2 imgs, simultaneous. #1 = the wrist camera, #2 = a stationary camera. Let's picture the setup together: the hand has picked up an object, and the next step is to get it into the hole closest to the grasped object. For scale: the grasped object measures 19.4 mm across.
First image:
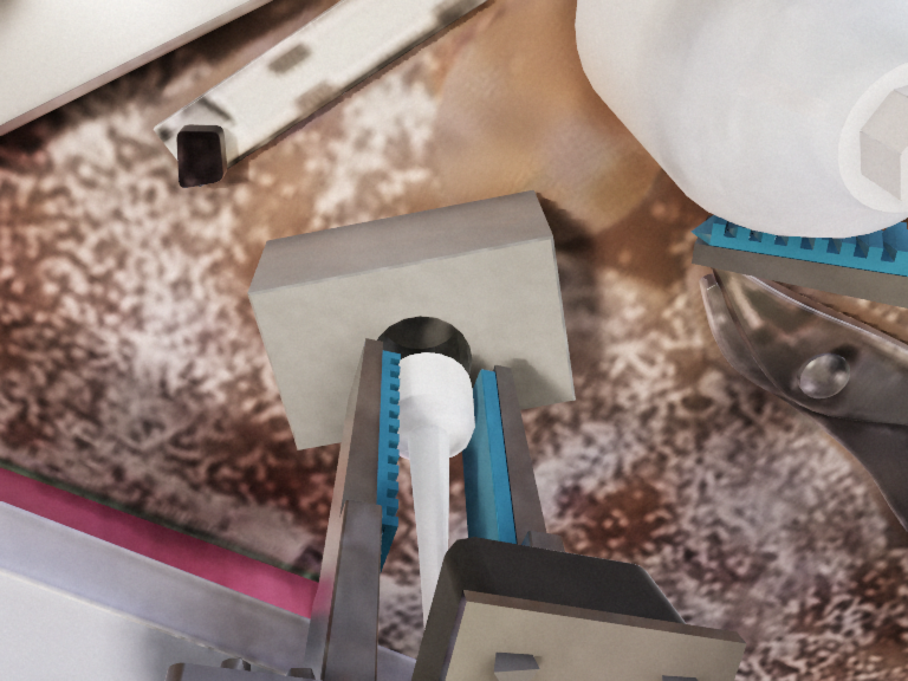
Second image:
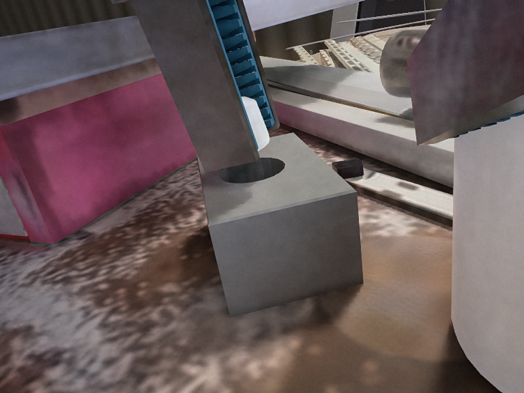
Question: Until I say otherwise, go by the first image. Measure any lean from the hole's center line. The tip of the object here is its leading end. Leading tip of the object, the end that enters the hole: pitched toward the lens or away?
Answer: Toward the lens
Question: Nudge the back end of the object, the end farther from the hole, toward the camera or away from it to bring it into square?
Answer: Toward the camera
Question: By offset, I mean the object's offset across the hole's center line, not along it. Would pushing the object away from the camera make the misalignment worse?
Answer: Yes
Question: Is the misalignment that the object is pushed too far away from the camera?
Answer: Yes
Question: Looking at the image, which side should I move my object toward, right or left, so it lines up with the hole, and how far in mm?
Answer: Left, 0.8 mm
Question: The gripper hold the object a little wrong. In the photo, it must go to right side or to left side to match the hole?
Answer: Left side
